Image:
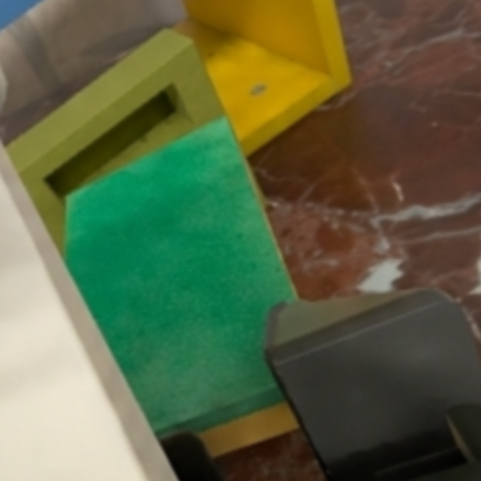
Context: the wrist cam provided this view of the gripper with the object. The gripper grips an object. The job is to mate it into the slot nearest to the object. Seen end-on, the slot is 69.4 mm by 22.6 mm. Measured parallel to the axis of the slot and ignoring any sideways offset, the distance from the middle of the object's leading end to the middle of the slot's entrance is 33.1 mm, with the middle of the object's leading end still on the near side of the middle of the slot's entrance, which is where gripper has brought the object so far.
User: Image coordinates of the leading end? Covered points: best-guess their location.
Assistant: [155, 177]
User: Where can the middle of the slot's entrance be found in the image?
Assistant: [120, 151]
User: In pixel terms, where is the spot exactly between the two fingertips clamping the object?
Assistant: [189, 367]
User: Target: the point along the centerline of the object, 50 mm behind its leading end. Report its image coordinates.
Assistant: [170, 261]
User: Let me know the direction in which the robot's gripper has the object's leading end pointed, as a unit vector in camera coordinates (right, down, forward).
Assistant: [-0.11, -0.71, 0.70]
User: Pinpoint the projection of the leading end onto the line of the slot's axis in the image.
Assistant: [149, 180]
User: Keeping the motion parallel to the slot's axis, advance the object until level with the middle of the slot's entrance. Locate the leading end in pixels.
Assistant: [125, 148]
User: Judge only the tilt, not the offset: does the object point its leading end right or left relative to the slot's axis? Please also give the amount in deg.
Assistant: right, 17 degrees
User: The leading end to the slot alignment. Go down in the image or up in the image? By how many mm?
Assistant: down, 0.7 mm
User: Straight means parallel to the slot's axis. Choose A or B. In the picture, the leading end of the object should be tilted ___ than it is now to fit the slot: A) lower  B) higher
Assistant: A
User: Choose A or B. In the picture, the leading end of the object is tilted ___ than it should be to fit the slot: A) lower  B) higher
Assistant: B
